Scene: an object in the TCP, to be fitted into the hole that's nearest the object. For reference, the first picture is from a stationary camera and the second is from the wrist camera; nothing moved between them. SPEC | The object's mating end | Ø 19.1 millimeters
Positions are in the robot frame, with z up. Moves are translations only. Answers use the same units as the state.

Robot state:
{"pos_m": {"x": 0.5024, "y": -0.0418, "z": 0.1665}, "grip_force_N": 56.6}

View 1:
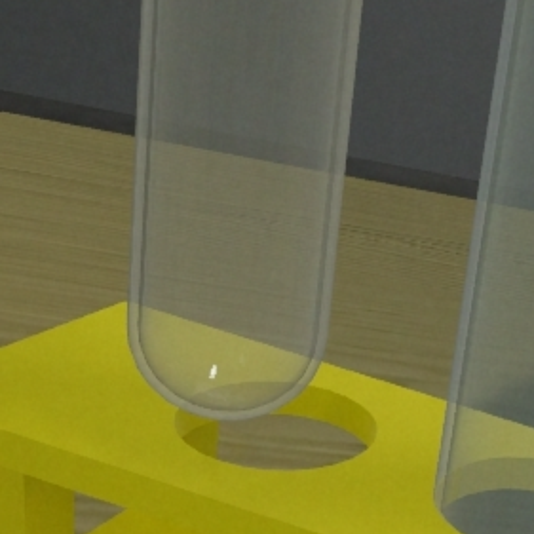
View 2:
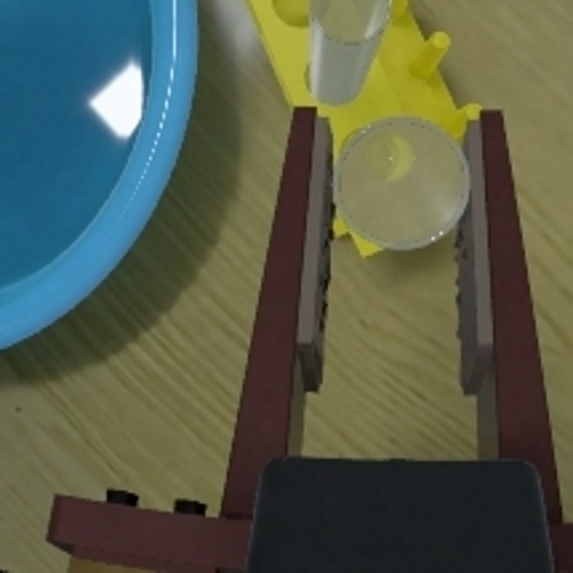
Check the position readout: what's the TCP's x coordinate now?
0.5024
